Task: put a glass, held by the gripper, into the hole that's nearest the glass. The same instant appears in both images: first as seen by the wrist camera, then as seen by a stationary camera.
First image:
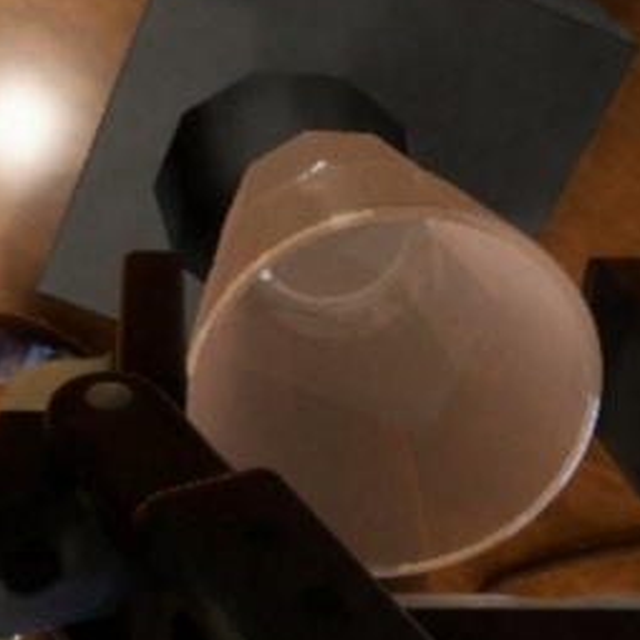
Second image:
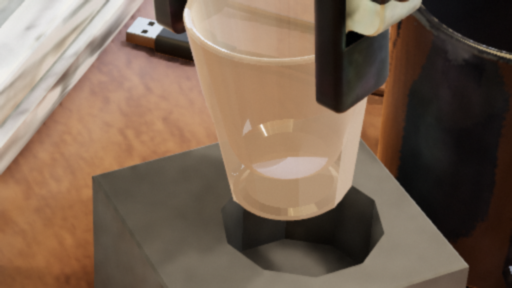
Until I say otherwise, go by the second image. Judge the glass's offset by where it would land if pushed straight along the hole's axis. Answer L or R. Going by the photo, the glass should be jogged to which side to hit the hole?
R
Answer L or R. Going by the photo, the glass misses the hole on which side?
L
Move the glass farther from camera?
No
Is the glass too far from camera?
Yes
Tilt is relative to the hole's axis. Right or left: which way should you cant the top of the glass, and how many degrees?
Right, 5 degrees
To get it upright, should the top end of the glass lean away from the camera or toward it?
toward
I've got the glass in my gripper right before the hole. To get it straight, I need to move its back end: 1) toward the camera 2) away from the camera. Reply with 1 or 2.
1
